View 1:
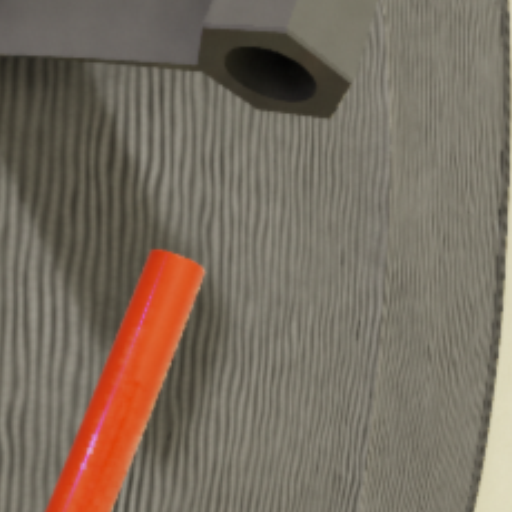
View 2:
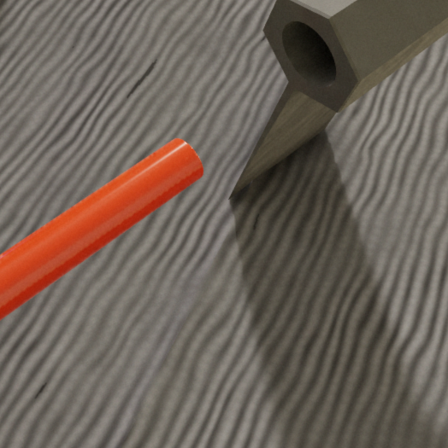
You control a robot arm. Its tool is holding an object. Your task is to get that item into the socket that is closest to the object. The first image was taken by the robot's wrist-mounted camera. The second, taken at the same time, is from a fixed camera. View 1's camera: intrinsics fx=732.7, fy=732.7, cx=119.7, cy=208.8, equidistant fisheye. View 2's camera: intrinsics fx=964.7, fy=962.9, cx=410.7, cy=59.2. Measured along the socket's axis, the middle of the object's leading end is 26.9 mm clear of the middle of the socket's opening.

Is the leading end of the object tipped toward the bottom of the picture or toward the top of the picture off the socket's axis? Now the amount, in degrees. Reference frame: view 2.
0.0°
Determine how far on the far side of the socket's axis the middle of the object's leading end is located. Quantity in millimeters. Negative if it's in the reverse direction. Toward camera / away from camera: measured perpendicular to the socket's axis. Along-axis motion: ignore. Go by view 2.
3.3
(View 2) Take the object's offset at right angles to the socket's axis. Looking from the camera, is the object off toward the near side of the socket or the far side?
Far side
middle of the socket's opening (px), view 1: (269, 75)
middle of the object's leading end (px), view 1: (177, 261)
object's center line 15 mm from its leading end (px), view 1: (134, 373)
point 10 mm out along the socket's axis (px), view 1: (245, 140)
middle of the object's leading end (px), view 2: (188, 157)
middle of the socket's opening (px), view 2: (308, 54)
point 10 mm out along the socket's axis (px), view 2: (265, 83)
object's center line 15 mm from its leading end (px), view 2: (108, 212)
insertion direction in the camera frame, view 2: [0.65, -0.48, 0.60]
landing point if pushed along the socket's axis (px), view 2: (309, 74)
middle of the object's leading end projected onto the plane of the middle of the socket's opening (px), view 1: (248, 80)
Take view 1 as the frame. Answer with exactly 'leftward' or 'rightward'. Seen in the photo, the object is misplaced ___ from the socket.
leftward
